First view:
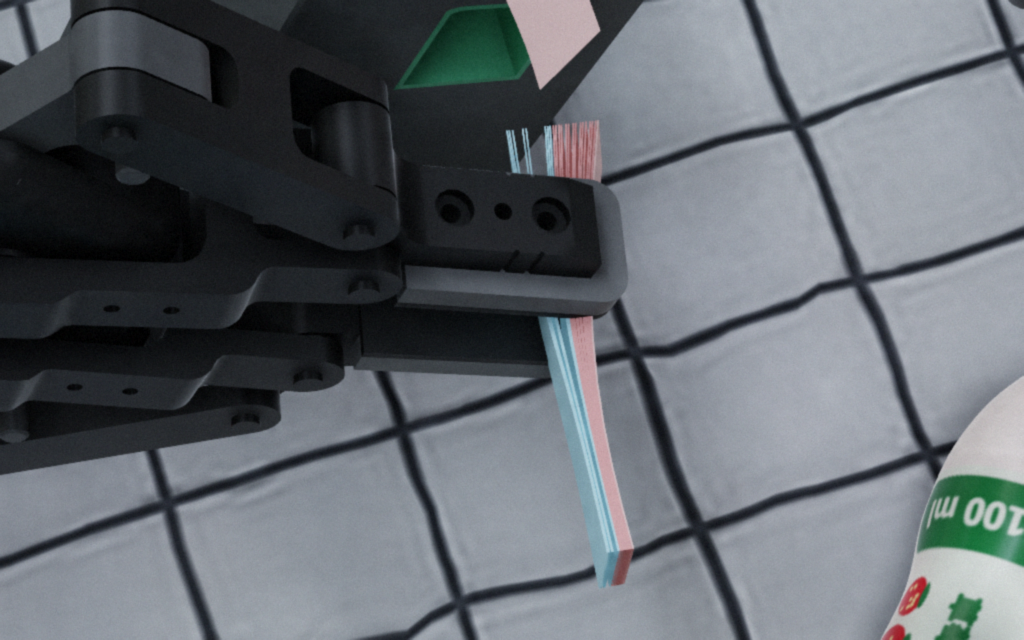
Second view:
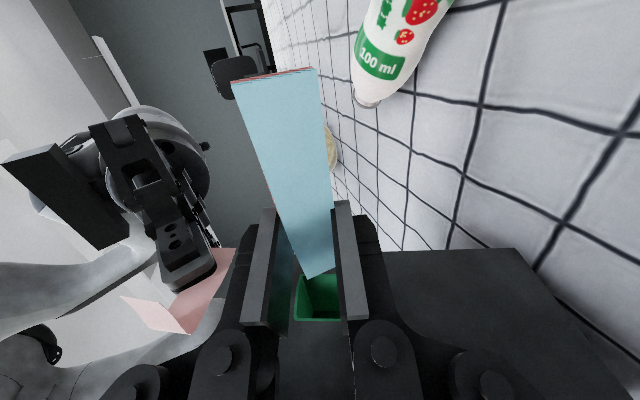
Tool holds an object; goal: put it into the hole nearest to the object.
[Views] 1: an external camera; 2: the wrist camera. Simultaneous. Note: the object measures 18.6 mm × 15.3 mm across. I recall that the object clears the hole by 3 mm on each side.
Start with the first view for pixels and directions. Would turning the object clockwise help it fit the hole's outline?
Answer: Yes.
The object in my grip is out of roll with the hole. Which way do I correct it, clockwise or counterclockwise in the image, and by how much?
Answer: Clockwise, by 26°.
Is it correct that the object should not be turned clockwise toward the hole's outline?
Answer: No
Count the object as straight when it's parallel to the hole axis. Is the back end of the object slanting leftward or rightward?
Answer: It slants leftward.
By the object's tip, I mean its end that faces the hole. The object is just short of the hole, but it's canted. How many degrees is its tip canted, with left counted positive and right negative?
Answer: -9°
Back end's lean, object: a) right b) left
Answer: b
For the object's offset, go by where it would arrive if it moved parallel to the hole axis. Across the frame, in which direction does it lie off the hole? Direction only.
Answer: right
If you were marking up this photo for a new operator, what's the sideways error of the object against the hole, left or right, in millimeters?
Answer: Right, 6.1 mm
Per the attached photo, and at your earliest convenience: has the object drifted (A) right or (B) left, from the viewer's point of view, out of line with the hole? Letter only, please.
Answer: A
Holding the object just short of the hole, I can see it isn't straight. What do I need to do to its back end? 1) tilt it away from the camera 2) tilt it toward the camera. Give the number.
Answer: 1
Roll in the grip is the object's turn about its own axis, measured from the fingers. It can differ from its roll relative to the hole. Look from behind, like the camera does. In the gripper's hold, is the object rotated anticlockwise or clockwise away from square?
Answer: It's rotated anticlockwise by 22 degrees.
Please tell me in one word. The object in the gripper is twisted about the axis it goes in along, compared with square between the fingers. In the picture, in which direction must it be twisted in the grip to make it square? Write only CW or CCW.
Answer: CW
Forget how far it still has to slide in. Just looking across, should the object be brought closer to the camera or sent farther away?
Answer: closer
